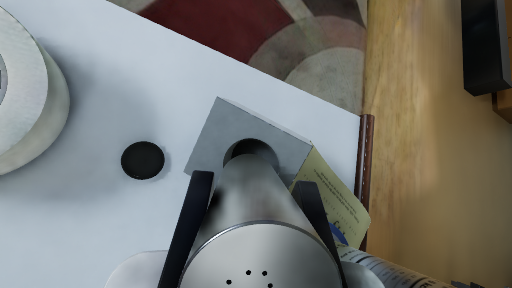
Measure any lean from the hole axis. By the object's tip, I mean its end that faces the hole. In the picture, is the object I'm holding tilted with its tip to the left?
Yes
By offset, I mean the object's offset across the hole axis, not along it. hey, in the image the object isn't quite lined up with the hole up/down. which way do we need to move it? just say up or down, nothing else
up
